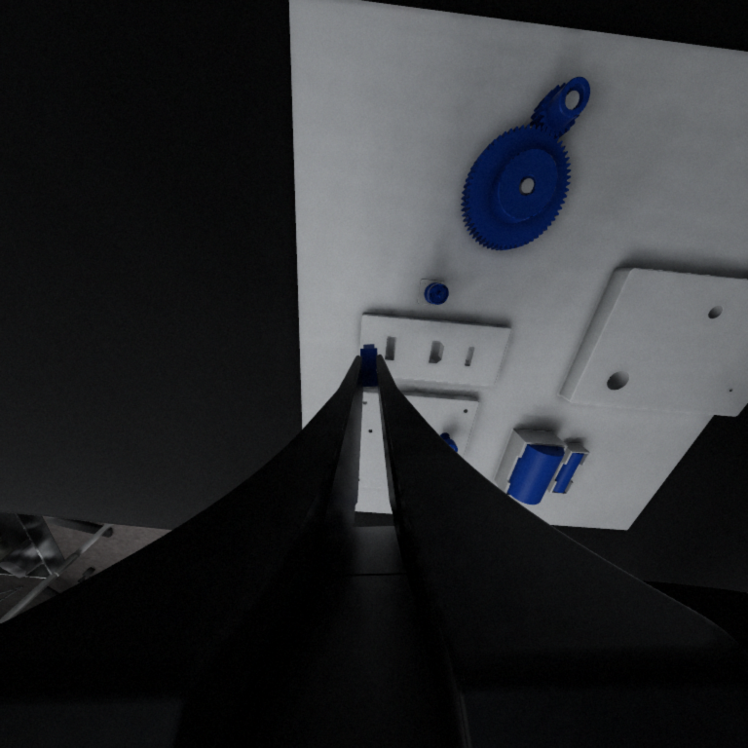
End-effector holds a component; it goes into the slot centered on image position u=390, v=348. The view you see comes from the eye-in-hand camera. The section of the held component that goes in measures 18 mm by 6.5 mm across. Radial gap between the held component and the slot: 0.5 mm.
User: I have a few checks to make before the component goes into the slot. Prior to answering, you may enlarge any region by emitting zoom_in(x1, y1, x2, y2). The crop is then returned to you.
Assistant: zoom_in(310, 320, 410, 420)
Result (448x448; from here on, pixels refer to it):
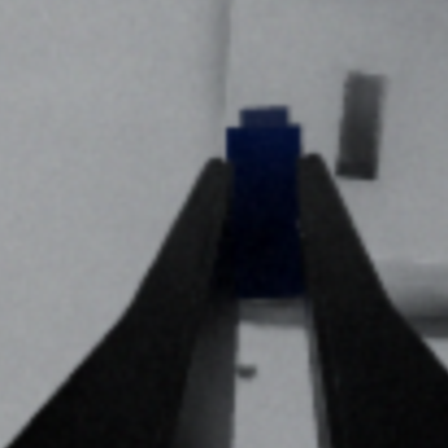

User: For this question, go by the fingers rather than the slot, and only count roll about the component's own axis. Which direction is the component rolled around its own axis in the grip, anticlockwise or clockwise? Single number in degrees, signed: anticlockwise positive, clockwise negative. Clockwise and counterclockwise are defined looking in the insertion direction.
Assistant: 0

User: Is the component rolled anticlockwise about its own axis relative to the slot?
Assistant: Yes

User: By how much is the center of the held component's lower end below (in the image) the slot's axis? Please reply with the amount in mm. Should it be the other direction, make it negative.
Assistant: -6

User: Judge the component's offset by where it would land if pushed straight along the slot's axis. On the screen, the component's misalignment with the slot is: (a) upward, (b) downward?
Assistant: (a) upward

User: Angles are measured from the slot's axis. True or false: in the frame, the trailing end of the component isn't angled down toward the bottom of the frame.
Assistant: False
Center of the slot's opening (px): (362, 127)
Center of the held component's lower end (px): (268, 168)
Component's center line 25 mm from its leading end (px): (268, 259)
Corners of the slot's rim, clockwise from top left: (347, 70), (390, 74), (376, 180), (335, 177)
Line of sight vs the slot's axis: 16°
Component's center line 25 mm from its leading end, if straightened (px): (263, 235)
